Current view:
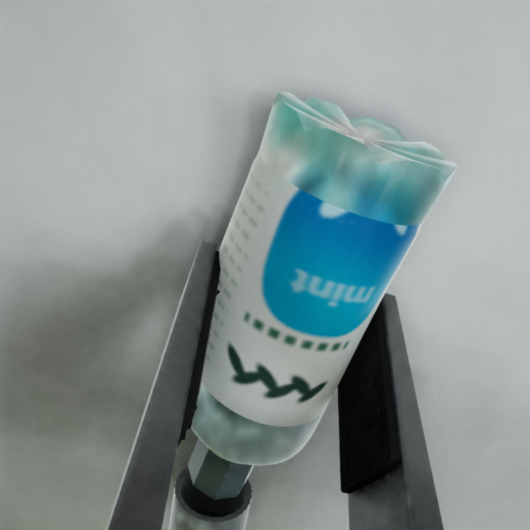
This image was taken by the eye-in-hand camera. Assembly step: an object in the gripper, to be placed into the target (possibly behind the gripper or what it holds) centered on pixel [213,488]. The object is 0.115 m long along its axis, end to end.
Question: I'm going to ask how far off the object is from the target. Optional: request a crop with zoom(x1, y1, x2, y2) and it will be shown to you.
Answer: zoom(90, 250, 370, 530)
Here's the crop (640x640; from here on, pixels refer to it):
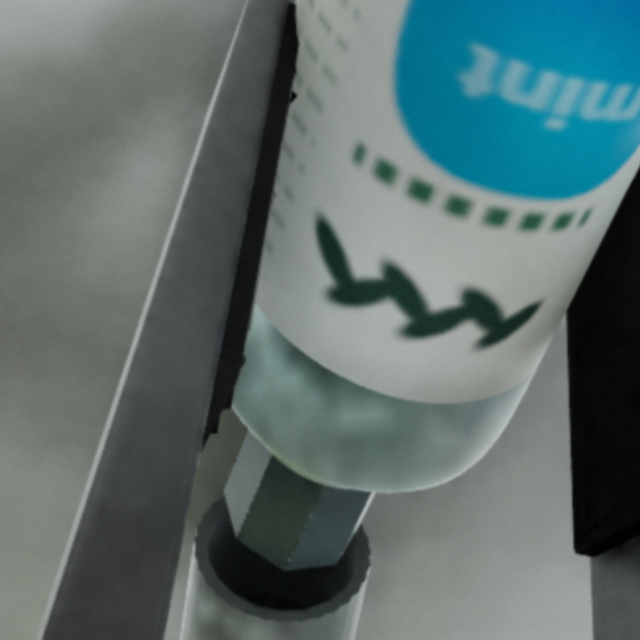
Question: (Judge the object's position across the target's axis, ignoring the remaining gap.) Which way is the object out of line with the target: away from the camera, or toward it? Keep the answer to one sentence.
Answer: It is out of line away from the camera.
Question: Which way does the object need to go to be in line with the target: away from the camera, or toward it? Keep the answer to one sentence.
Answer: It needs to go toward the camera.
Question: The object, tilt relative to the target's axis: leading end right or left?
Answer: Left
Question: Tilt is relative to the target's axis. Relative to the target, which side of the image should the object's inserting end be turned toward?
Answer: Right
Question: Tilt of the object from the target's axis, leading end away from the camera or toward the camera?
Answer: Away
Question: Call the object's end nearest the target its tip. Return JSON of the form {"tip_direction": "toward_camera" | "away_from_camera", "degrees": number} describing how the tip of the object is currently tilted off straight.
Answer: {"tip_direction": "away_from_camera", "degrees": 5}
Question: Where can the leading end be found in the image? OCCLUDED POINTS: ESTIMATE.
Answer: [291, 508]
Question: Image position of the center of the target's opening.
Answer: [283, 546]
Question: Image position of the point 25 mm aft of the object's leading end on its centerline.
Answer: [346, 383]
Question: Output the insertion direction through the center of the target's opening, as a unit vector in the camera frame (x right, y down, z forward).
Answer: [-0.17, 0.91, 0.36]
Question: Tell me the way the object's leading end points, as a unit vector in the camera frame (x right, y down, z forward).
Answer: [-0.33, 0.84, 0.44]
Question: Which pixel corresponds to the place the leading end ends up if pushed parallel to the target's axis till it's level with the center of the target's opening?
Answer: [286, 535]
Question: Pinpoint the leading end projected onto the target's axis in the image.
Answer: [288, 519]
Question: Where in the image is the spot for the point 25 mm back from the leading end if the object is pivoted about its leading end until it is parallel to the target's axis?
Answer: [318, 363]
